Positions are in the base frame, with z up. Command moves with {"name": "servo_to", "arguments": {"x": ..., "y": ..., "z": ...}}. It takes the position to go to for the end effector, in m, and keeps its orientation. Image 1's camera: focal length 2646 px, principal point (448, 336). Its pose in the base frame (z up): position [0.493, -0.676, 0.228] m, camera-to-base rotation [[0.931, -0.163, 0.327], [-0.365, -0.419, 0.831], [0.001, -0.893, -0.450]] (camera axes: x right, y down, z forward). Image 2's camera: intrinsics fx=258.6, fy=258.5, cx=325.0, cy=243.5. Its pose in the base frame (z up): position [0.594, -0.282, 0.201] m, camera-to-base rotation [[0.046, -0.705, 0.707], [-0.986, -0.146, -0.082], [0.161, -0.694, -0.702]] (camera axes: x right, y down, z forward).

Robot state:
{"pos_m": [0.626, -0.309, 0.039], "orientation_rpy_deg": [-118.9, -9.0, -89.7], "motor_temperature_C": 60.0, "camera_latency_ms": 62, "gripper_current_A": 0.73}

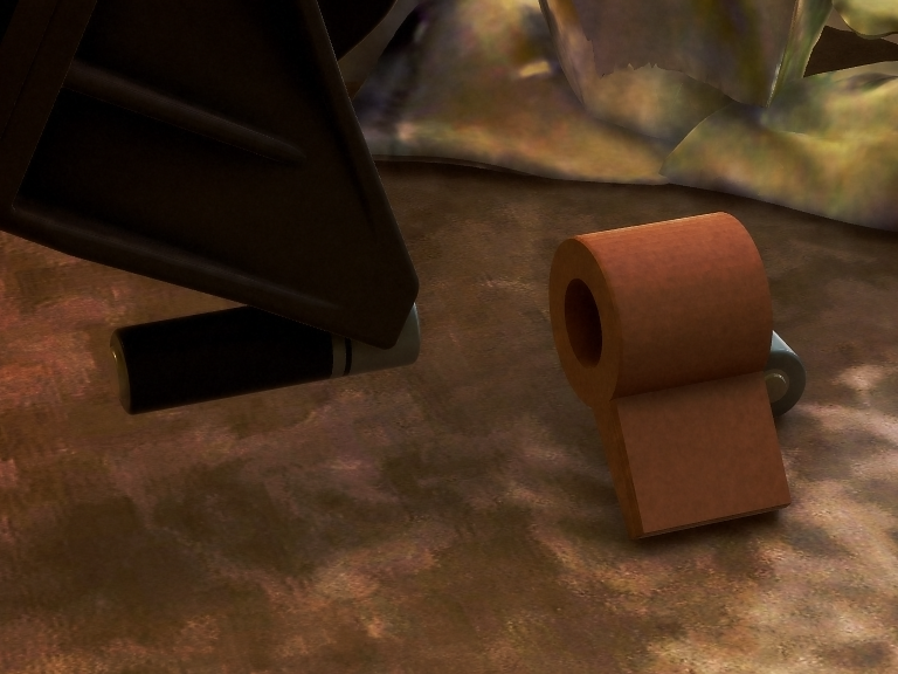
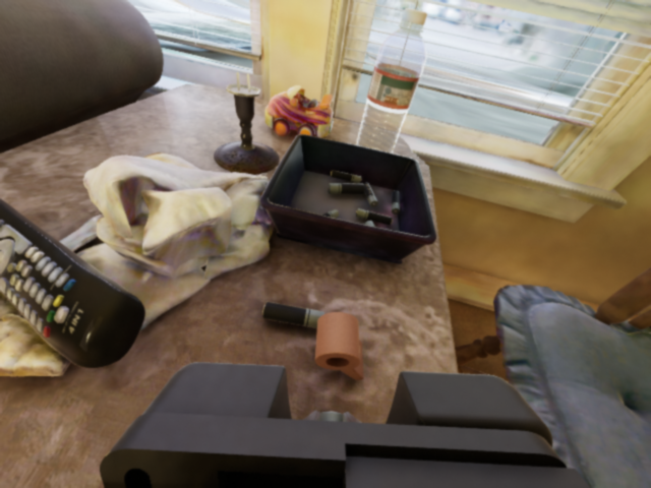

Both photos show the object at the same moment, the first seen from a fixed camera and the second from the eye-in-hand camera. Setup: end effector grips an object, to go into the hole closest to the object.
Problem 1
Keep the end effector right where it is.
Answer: {"name": "servo_to", "arguments": {"x": 0.626, "y": -0.309, "z": 0.039}}
